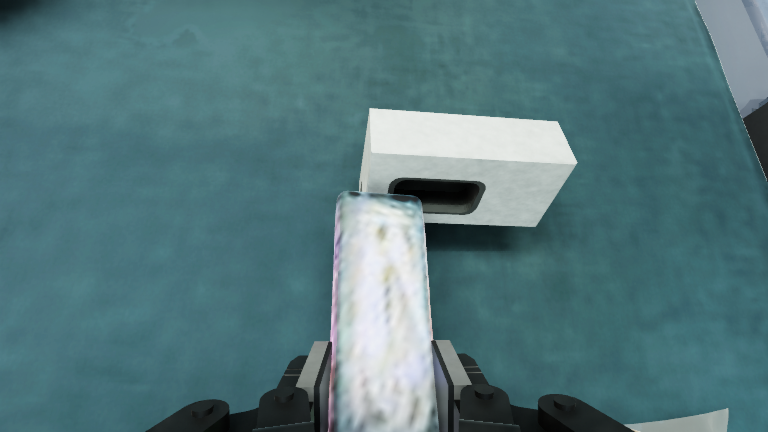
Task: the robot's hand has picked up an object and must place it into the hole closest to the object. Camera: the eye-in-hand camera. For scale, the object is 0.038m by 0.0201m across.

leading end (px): [377, 202]
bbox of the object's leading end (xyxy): [338, 187, 418, 214]
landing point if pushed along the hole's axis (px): [377, 199]
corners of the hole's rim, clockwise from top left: [396, 179], [482, 183], [469, 213], [389, 210]
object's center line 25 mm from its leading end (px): [378, 248]
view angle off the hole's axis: 49 degrees
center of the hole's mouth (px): [434, 197]
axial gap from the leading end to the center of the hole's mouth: 1.4 mm
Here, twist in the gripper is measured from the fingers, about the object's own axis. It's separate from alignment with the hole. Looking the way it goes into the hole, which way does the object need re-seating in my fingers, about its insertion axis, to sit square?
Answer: Counterclockwise
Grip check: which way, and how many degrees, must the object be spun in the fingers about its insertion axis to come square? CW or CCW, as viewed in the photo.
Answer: CCW 7°
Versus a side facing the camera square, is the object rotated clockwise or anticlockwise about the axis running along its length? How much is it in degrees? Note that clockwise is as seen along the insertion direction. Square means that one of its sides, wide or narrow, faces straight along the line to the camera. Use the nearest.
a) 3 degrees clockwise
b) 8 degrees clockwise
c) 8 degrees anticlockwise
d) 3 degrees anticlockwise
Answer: b
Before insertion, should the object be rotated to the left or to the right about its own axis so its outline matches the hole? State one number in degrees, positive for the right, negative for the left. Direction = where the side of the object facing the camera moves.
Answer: -1
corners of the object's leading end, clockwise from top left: [340, 187], [418, 192], [411, 214], [338, 210]
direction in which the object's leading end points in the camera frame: [-0.03, -0.81, 0.59]
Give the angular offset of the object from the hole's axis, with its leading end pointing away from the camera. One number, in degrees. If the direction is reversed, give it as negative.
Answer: -3
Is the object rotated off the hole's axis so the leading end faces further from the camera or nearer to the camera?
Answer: nearer
